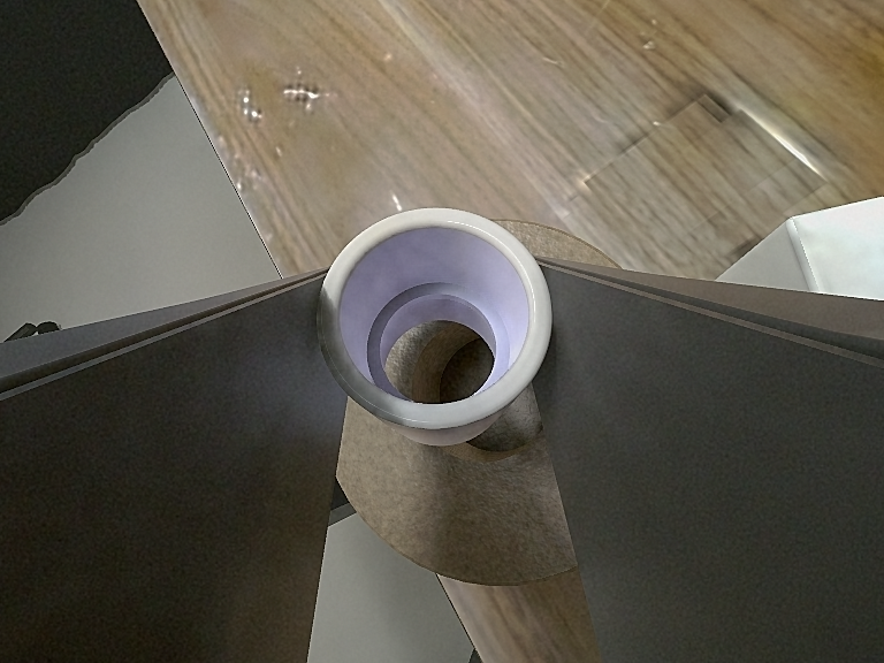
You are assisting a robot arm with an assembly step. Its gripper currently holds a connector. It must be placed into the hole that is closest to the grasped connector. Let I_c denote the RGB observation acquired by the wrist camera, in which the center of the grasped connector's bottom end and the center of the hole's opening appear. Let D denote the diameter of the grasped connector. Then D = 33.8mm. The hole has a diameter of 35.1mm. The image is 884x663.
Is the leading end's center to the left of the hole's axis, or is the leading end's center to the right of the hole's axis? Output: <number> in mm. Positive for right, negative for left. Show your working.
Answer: Leading end at [440, 374], hole at [479, 387]
Gap along the axis ≈ 4.5 mm
Pushed straight in, it lands at [445, 375]
Its miss has a component of 33.5 px left
Scale that way ≈ 3.93 px/mm
Offset = 33.5 / 3.93 = 8.5 mm
Answer: -8.5

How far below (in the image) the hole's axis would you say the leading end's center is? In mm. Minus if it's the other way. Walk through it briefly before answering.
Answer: Leading end at [440, 374], hole at [479, 387]
Gap along the axis ≈ 4.5 mm
Pushed straight in, it lands at [445, 375]
Its miss has a component of 12.5 px toward the top of the picture
Scale that way ≈ 4.05 px/mm
Offset = 12.5 / 4.05 = 3.1 mm
Answer: -3.1

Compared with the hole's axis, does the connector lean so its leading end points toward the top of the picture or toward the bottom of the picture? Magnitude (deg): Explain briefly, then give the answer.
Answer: Leading end at [440, 374]
30 mm back along its center line: [436, 336]
If it were straight, that would be at [394, 359]
The difference has a component of 22.2 px toward the top of the picture
At about 5.74 px/mm, that's 22.2 / 5.74 = 3.9 mm
Its tail end leans asin(3.9 / 30) = 7° that way, so its leading end points toward the bottom of the picture
Answer: Down, 7 degrees
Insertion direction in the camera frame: [0.27, 0.18, 0.95]
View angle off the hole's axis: 11 degrees
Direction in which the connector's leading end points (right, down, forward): [0.02, 0.31, 0.95]
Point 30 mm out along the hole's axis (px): [448, 378]
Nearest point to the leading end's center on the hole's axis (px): [475, 386]
